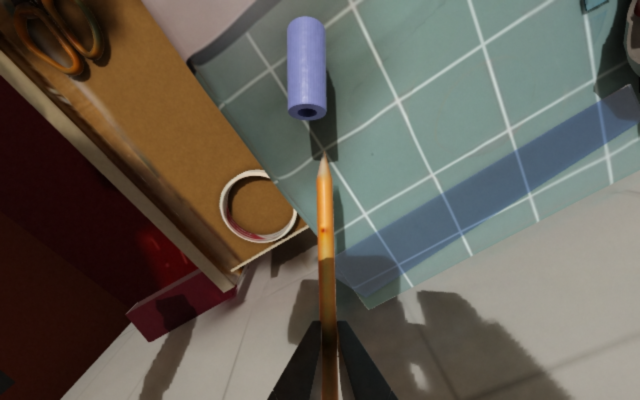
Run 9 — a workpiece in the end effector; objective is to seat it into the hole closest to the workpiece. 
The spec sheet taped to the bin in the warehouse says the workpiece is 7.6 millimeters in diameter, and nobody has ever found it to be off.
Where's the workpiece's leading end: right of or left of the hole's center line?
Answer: Right
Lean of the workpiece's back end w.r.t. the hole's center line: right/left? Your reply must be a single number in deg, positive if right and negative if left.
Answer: 1
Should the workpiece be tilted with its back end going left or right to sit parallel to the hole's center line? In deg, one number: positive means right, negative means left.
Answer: -1
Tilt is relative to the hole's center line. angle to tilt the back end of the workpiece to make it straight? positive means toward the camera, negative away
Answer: -5°
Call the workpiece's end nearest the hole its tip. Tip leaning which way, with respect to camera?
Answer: Away from the camera.
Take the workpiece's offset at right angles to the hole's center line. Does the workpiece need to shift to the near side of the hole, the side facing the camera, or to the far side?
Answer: near
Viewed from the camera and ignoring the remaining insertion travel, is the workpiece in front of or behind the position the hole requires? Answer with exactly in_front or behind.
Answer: behind
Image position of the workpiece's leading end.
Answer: (323, 150)
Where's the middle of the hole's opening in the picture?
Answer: (307, 112)
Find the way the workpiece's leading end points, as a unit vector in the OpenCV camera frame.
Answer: [-0.02, -1.00, 0.08]
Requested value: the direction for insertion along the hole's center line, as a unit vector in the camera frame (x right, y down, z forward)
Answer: [-0.01, -1.00, 0.00]
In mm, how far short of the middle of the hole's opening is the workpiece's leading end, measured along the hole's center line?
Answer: 15.8 mm
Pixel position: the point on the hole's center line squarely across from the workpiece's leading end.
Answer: (307, 147)
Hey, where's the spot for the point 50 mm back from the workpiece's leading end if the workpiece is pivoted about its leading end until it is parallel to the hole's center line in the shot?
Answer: (324, 255)
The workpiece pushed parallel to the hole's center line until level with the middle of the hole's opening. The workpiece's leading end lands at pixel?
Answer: (323, 117)
